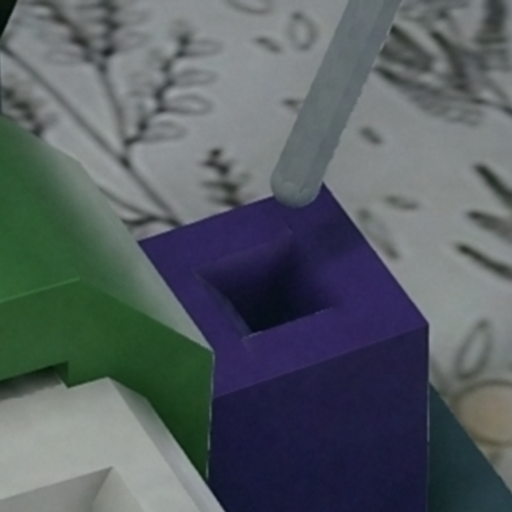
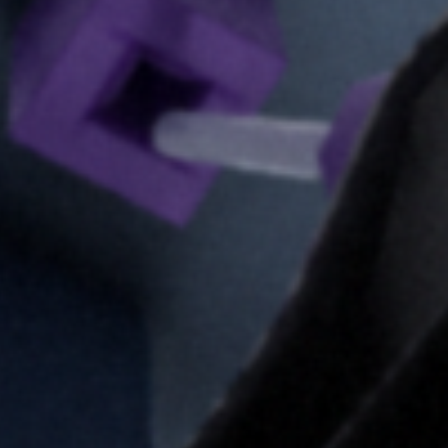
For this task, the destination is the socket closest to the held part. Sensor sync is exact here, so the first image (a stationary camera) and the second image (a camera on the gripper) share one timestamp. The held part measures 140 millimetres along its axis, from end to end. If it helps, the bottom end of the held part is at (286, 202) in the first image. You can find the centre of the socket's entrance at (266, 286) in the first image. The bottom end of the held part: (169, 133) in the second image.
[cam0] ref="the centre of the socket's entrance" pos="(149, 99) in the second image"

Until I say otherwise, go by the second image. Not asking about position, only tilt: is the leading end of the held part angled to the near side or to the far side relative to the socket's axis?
Far side

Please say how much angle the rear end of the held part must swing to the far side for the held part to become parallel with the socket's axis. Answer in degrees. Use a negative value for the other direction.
21

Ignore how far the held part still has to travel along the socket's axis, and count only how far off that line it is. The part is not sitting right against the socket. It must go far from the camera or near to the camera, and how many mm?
Far from the camera, by 0.7 mm.

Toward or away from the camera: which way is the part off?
Toward the camera
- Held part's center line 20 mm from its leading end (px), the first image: (355, 46)
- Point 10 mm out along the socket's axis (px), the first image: (266, 216)
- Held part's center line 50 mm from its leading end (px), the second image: (291, 148)
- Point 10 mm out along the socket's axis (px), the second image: (152, 132)
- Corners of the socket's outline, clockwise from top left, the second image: (135, 42), (210, 83), (164, 156), (88, 115)
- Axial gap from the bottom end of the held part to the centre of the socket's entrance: 12.3 mm
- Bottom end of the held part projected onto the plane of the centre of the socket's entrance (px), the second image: (165, 92)
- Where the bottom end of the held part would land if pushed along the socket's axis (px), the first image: (286, 288)
